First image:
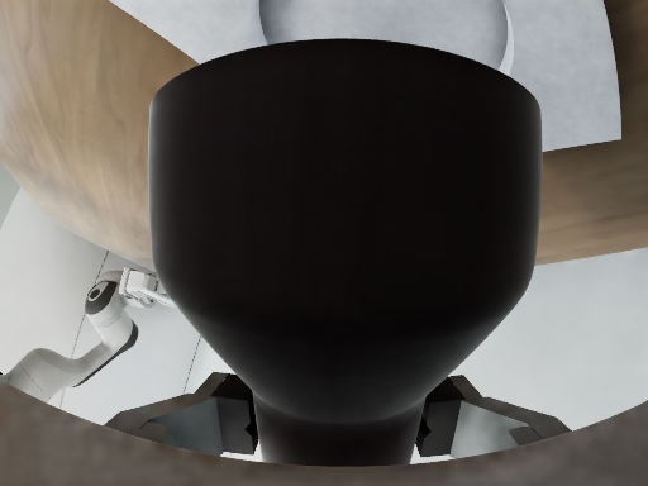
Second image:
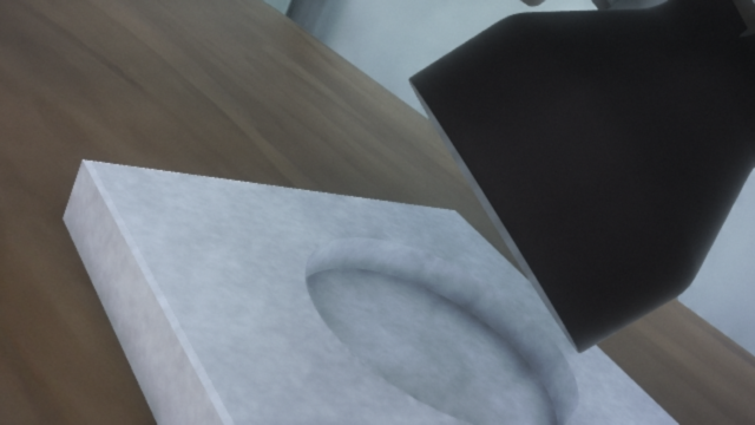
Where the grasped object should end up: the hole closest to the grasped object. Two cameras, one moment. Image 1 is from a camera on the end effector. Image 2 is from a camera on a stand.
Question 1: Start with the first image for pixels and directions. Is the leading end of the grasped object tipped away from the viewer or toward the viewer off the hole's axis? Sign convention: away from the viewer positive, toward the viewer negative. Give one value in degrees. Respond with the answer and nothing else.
-31
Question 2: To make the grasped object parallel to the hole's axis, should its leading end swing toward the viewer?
no
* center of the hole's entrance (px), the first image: [373, 51]
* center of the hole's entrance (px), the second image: [444, 323]
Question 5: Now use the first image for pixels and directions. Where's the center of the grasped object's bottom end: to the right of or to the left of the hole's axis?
left
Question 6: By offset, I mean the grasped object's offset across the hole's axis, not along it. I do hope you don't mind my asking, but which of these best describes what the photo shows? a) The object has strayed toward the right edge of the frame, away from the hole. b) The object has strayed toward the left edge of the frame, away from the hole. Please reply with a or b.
b
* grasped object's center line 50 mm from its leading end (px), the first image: [341, 337]
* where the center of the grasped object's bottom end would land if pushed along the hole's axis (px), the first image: [371, 41]
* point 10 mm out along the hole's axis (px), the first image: [367, 70]
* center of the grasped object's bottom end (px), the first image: [345, 118]
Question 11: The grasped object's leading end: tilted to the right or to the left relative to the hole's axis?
left
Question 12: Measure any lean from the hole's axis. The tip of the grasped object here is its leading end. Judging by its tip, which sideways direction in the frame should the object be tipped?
Right
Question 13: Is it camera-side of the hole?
Yes.
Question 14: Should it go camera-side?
No.
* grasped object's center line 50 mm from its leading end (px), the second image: [667, 107]
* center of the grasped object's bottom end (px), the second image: [491, 214]
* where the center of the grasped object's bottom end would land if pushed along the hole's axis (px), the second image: [432, 319]
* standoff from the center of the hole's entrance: 33.4 mm
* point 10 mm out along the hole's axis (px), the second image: [461, 293]
